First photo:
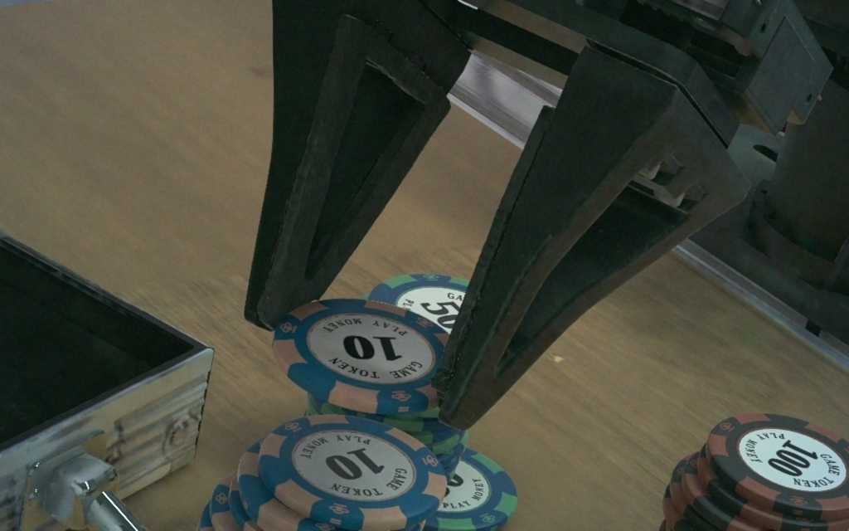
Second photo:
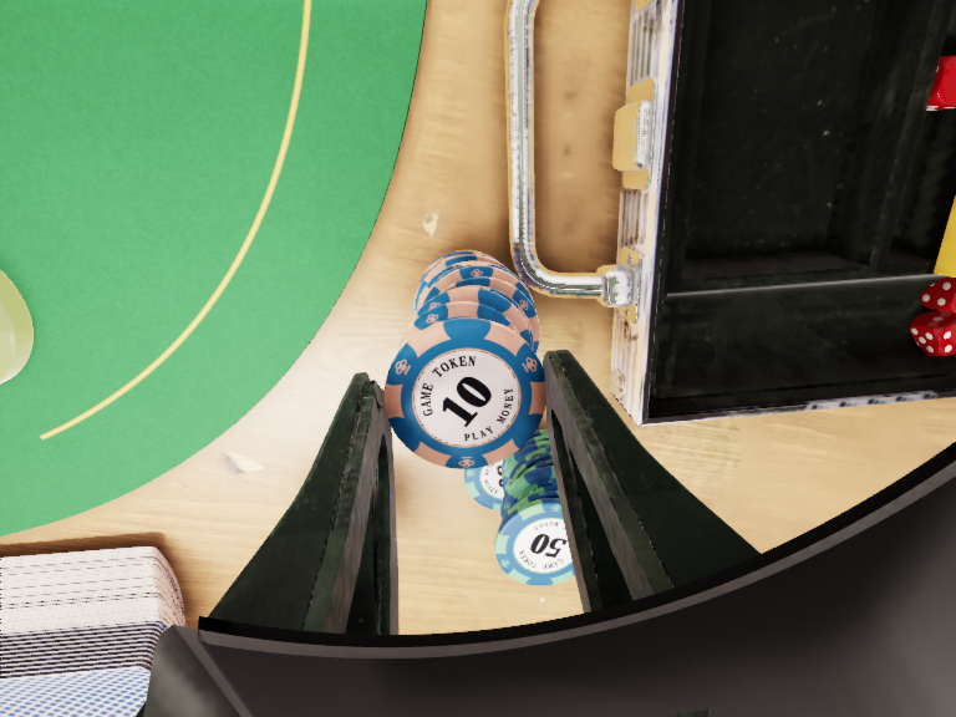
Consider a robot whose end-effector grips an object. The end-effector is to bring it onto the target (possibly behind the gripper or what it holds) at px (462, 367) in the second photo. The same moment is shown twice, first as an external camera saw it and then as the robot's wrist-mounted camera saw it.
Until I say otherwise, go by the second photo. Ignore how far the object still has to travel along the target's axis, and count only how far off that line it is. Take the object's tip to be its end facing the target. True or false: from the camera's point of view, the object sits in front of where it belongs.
True
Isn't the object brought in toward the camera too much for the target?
Yes
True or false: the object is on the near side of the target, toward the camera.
True
